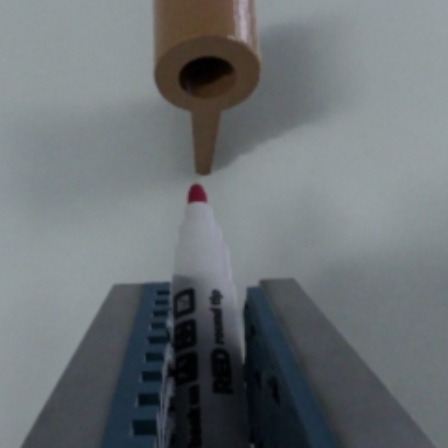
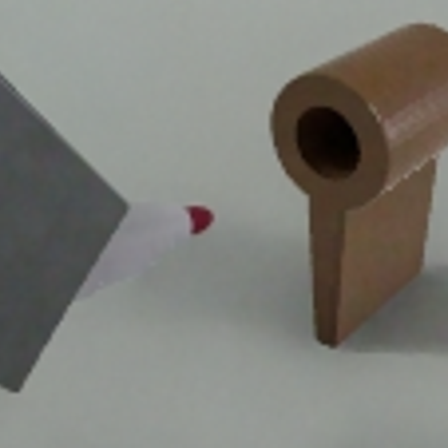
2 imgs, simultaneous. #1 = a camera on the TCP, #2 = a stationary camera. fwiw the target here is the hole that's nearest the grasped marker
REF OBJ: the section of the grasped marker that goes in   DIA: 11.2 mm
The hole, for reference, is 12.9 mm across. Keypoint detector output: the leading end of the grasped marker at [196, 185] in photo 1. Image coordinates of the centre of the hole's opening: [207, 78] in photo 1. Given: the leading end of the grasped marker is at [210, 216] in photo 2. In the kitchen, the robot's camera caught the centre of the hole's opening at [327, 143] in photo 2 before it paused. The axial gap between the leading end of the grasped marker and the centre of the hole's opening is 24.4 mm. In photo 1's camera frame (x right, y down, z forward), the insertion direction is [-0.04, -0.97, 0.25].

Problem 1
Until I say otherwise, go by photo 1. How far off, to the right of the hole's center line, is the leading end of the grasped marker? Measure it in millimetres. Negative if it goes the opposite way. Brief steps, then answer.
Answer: Leading end at [196, 185], hole at [207, 78]
Gap along the axis ≈ 24.4 mm
Pushed straight in, it lands at [192, 88]
Its miss has a component of 15.8 px to the left
Scale that way ≈ 4.44 px/mm
Offset = 15.8 / 4.44 = 3.6 mm
=> -3.6
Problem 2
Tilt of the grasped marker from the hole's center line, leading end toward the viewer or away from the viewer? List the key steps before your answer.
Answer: If it were straight, the grasped marker would be seen about 61° from end-on
It's seen about 45° from end-on
Its rear end leans 61 - 45 = 16° toward the viewer, so its leading end points away from the viewer
=> away
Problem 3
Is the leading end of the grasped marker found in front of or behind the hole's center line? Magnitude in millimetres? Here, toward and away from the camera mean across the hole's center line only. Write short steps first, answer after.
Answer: Photo 1: leading end at [196, 185], hole at [207, 78]
Photo 2: leading end at [210, 216], hole at [327, 143]
Let g be the gap along the axis, d the offset away from photo 1's camera, and s the offset to the right in photo 1
s ≈ -3.6 mm
In photo 1 it looks 20.4 mm out along the axis: 0.76 g + 0.65 d + 0.01 s = 20.4
In photo 2 it looks 0.1 mm across the axis (down is positive): 0.79 d + 0.62 s = 0.1
Solving: g = 24.4 mm, d = 3.0 mm
=> behind, 3.0 mm
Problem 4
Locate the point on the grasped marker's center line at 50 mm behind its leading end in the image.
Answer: [209, 415]
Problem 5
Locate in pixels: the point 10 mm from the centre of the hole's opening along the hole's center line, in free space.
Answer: [209, 117]
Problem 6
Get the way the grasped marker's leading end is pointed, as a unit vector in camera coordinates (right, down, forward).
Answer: [-0.05, -0.86, 0.51]
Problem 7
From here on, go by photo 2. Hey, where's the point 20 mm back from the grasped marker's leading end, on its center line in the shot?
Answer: [111, 241]
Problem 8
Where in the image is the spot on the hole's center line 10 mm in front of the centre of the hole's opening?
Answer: [289, 166]
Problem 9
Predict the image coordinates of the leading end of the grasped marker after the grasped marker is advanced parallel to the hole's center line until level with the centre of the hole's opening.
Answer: [309, 154]
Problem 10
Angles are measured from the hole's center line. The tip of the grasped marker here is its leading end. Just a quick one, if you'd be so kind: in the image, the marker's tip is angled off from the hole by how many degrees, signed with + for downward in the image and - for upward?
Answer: +12°
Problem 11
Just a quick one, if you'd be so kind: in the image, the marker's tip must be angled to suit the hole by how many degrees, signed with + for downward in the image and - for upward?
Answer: -12°
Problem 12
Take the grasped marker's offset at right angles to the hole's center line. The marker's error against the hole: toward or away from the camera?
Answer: Away
